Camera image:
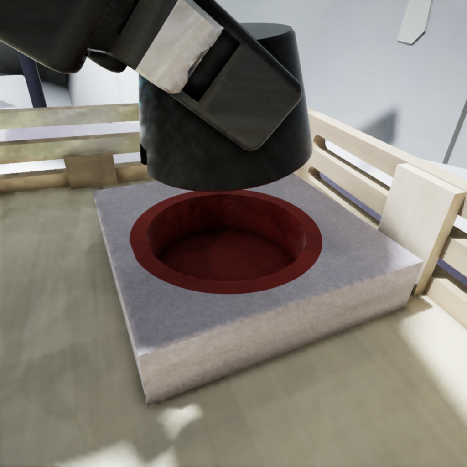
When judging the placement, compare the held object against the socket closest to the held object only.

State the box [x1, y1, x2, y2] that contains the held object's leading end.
[141, 121, 312, 193]

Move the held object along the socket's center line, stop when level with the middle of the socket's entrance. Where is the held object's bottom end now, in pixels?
(225, 229)

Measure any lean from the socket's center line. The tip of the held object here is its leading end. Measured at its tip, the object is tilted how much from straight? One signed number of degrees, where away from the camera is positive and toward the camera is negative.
+3.8°

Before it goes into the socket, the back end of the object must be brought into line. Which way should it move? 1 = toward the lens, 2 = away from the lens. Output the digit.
2

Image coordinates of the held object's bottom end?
(226, 150)

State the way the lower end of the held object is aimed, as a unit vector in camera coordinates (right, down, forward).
[0.07, 0.80, 0.60]

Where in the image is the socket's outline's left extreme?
(147, 228)

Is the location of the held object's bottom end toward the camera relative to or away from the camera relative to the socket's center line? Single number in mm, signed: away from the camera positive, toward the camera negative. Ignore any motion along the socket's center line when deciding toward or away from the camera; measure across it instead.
-0.2

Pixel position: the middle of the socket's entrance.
(226, 229)

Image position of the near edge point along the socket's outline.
(225, 281)

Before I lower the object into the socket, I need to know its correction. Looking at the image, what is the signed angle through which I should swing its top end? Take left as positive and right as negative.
-5.6°

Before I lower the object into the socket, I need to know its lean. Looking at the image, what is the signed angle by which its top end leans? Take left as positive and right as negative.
5.6°

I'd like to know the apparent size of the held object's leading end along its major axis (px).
171 px

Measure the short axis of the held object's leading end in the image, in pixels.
71 px

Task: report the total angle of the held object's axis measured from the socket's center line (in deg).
6.8°
